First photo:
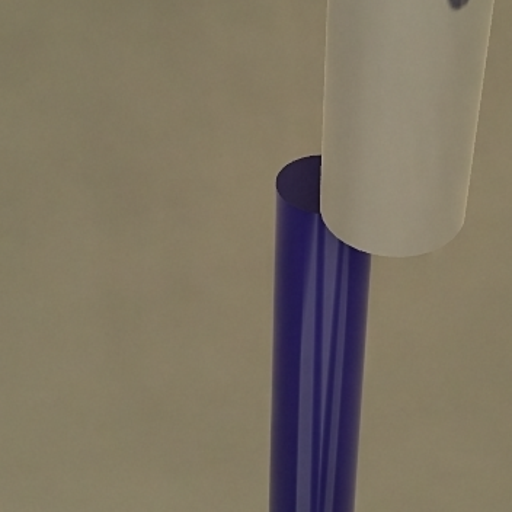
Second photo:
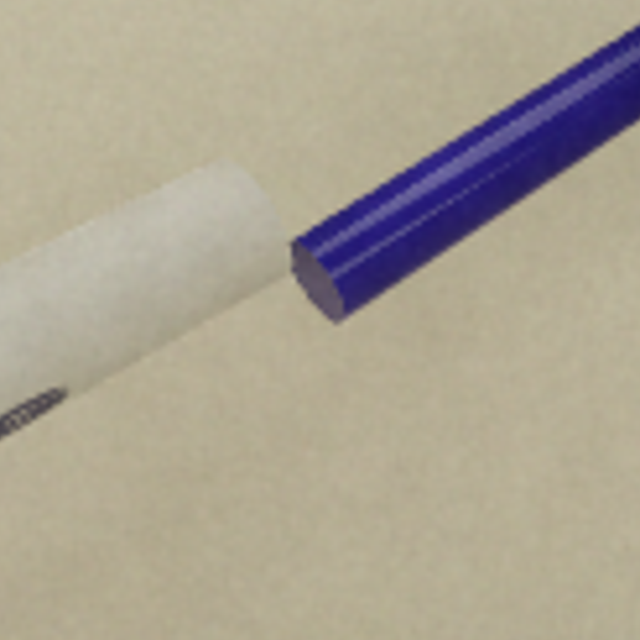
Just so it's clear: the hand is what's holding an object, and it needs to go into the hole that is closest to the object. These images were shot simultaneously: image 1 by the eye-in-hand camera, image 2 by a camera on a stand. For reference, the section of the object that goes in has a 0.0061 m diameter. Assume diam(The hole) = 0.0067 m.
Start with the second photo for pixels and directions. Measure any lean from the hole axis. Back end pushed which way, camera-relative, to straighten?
Away from the camera.

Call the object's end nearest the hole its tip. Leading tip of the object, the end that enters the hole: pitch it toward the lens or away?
Toward the lens

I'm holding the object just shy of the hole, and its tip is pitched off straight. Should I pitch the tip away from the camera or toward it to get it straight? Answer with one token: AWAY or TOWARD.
TOWARD

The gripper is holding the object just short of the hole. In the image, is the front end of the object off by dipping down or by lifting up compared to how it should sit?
down

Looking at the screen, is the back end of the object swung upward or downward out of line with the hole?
upward

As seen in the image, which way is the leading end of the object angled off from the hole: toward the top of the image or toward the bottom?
bottom

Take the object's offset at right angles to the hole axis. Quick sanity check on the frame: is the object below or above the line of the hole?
Below
